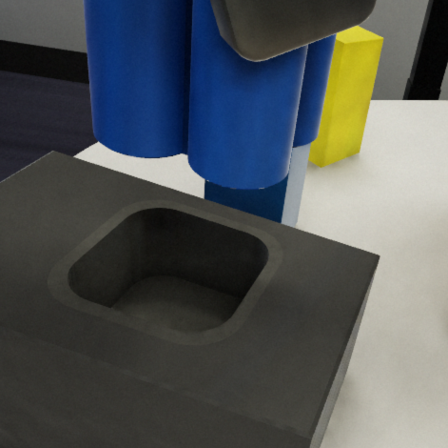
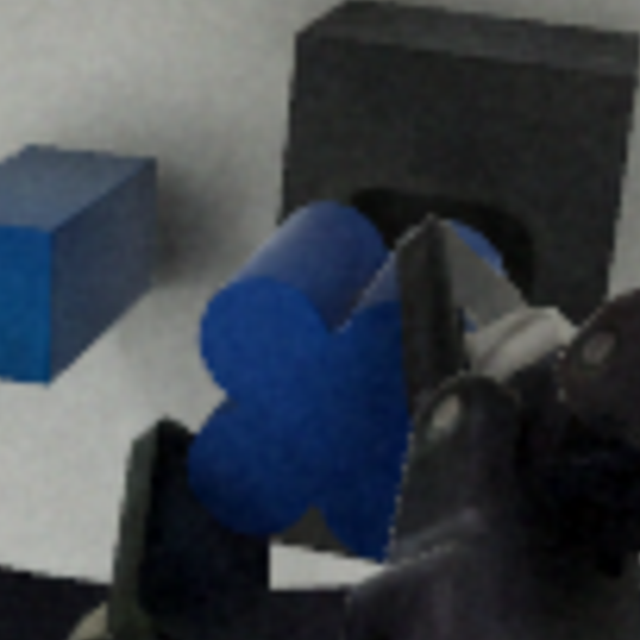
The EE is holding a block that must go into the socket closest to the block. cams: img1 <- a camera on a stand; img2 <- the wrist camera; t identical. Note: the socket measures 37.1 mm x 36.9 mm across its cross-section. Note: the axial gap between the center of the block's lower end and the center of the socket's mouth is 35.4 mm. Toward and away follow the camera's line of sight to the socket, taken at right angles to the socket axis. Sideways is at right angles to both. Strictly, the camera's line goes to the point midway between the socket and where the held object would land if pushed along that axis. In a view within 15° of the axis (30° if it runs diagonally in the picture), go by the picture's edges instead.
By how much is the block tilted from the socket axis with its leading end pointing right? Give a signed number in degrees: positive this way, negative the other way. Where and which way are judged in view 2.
1

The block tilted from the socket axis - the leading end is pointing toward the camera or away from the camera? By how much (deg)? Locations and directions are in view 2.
0°

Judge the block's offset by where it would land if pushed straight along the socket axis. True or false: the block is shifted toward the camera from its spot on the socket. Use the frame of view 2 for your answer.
True
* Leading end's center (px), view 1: [215, 131]
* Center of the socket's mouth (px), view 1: [175, 262]
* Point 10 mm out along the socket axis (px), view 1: [176, 228]
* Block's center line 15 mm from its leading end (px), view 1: [219, 55]
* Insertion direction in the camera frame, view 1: [-0.21, 0.78, 0.59]
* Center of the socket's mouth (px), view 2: [422, 298]
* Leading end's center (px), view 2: [381, 324]
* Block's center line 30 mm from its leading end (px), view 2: [340, 396]
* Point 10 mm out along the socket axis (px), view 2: [413, 316]
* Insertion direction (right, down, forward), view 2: [0.21, -0.19, 0.96]
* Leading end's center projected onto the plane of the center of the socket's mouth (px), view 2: [418, 257]
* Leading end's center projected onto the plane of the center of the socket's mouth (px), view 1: [208, 268]

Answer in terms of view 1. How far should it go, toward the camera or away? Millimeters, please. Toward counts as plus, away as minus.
-1.8 mm

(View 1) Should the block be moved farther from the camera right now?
Yes
